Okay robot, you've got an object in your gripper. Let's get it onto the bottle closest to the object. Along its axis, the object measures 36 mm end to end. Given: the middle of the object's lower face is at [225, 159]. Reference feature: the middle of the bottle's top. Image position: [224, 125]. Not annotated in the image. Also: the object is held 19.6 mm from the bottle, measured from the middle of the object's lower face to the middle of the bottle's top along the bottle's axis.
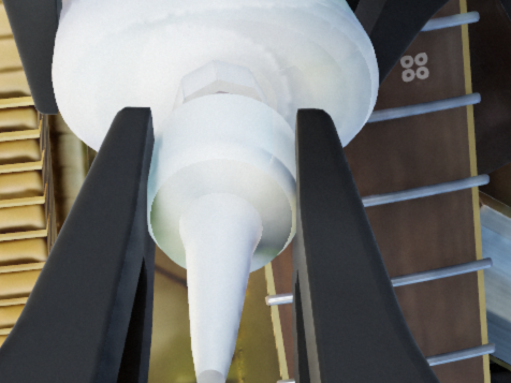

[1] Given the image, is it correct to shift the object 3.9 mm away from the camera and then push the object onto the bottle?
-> No. Tilt the object's back end 8.1° right and 8.0° towards the camera, pivoting on its leading end. Then make that move, and slide it straight on.

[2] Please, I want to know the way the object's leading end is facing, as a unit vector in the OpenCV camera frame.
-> [0.00, -0.42, 0.91]

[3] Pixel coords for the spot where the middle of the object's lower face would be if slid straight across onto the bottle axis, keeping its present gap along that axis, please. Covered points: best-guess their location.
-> [237, 190]

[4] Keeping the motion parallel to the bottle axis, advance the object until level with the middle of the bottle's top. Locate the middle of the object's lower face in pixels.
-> [212, 98]

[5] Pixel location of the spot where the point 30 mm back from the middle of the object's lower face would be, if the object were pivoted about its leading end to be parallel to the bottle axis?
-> [252, 291]
